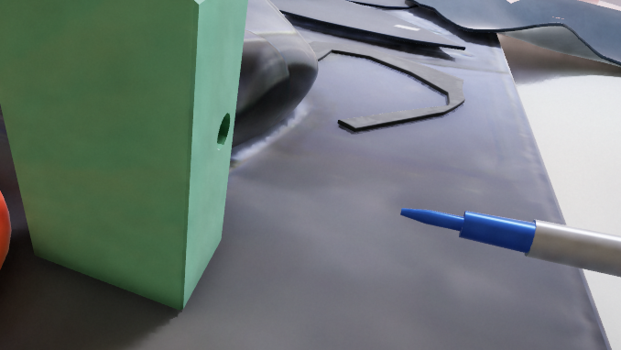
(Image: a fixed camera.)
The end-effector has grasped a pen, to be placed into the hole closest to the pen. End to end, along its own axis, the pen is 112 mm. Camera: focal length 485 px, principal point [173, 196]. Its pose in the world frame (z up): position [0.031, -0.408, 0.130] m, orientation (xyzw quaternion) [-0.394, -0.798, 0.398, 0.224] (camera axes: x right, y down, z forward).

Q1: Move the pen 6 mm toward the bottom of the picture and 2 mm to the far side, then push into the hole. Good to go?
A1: No. That move goes the wrong way. Tilt the pen's back end 4° toward the bottom of the picture and 8° to the far side, pivoting on its leading end. Move the pen 6 mm toward the top of the picture and 2 mm to the far side. Then guide it straight in.
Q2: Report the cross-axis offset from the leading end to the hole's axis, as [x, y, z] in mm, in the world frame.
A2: [-4.7, -1.0, 4.0]
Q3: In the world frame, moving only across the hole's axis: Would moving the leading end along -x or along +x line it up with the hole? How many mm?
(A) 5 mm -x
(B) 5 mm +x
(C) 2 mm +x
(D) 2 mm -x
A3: A
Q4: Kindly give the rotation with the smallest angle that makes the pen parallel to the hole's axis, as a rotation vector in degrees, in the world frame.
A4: [-7, -2, 5]
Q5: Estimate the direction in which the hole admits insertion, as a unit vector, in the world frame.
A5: [0.21, -0.98, 0.00]
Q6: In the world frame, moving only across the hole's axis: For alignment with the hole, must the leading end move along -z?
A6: no
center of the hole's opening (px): [223, 131]
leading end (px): [401, 211]
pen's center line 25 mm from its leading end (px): [588, 249]
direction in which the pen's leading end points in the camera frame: [-0.87, -0.21, 0.45]
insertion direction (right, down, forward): [-0.91, -0.27, 0.31]
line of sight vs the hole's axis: 76°
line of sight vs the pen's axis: 88°
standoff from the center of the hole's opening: 34 mm
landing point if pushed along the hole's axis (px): [213, 161]
